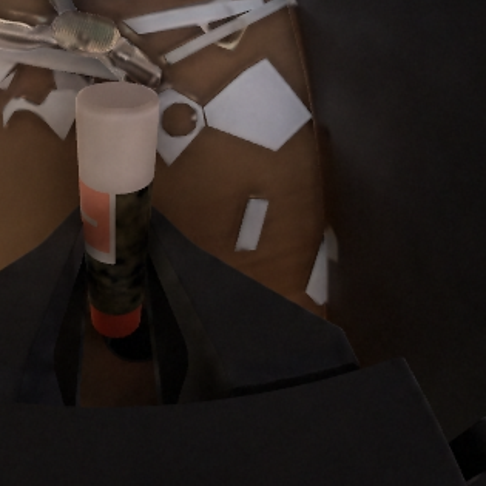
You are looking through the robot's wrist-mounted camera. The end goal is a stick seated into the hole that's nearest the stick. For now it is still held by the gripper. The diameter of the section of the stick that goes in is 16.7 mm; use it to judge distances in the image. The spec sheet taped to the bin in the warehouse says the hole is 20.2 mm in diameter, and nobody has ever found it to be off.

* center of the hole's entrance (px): (136, 333)
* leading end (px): (115, 319)
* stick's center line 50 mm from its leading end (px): (116, 209)
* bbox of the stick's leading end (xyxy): [91, 300, 140, 339]
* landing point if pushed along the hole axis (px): (115, 320)
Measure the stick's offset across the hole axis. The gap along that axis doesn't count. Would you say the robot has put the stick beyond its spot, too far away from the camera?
Yes
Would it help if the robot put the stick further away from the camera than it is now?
No
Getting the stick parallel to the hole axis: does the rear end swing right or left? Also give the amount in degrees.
0 degrees
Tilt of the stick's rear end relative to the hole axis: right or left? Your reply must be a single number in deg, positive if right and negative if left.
0
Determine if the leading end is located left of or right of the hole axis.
left
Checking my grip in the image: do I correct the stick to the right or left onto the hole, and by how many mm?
Right, 7 mm
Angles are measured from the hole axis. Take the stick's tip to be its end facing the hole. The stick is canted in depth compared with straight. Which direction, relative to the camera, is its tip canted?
Toward the camera
